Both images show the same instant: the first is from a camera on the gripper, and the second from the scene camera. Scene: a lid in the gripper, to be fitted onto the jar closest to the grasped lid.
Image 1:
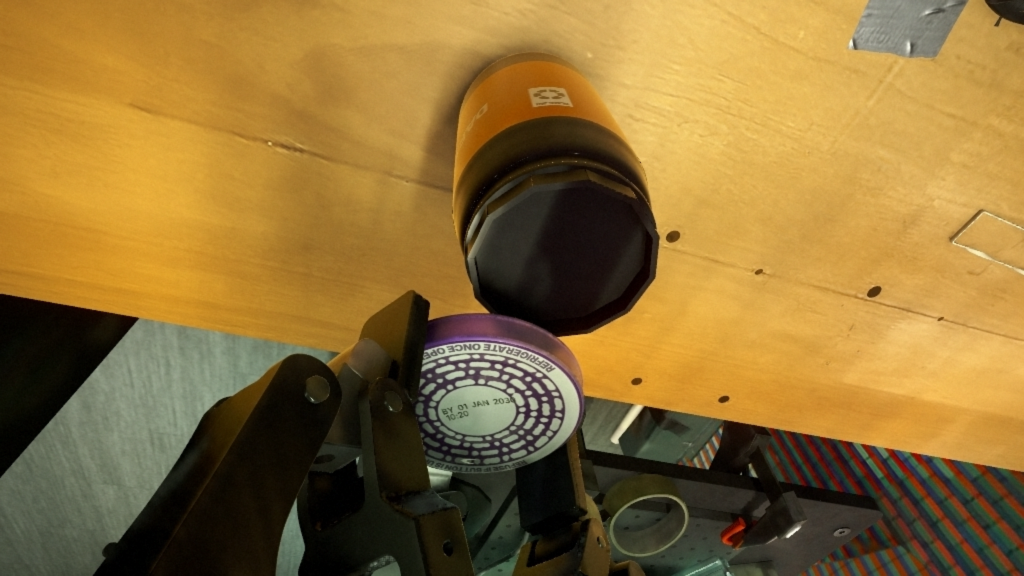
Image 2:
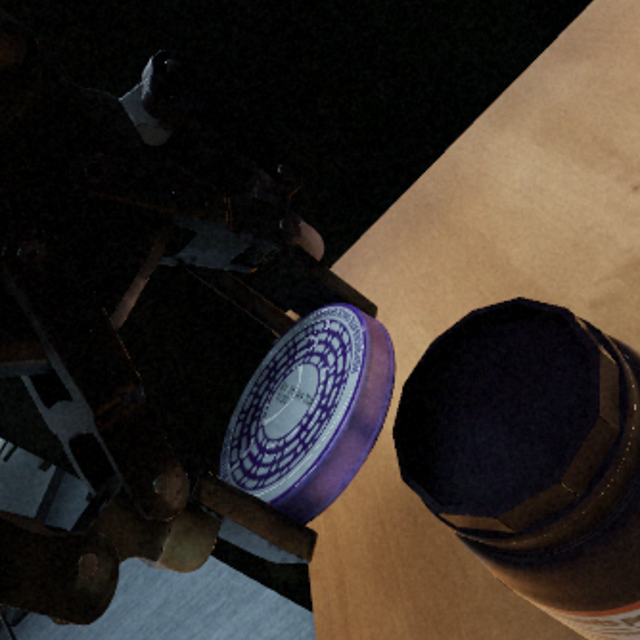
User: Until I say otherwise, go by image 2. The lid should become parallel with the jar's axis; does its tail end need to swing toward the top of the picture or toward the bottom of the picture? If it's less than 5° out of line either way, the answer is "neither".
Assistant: neither
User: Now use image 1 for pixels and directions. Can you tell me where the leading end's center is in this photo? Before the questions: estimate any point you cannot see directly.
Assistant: (477, 390)
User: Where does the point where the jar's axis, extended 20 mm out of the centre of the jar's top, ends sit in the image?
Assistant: (574, 310)
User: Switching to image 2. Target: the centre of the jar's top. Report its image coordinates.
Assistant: (481, 396)
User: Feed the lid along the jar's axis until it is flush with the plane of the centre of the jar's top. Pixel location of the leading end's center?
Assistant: (357, 444)
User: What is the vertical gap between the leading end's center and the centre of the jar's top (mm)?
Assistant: 18.7 mm
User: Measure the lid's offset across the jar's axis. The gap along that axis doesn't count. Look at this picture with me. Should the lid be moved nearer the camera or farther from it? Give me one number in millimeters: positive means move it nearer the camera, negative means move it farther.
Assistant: +31.6 mm
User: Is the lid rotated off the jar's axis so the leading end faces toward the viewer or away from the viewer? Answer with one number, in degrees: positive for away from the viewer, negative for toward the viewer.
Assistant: -1
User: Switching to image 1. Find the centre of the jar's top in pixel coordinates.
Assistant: (564, 268)
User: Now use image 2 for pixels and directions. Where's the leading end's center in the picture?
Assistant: (311, 413)
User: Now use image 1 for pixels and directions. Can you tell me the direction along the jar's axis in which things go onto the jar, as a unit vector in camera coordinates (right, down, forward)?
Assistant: [-0.06, -0.61, 0.79]
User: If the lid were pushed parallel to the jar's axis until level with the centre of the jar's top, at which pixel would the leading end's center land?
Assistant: (477, 349)
